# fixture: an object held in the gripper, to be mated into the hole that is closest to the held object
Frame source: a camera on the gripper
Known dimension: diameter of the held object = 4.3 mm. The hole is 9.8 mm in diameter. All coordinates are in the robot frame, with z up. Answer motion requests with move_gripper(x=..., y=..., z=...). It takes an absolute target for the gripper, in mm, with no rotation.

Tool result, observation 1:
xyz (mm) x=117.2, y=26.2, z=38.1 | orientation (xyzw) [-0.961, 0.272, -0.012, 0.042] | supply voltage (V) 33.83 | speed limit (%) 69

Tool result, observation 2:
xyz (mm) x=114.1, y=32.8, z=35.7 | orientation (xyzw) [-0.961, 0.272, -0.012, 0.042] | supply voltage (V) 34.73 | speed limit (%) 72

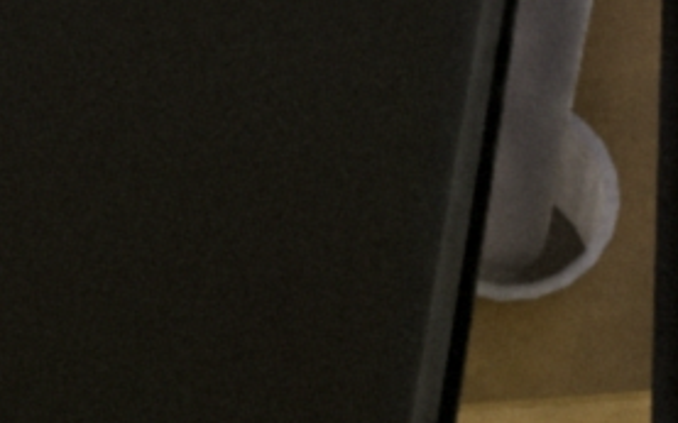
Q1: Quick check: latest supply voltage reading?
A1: 34.73 V

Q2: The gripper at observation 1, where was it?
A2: x=117.2, y=26.2, z=38.1
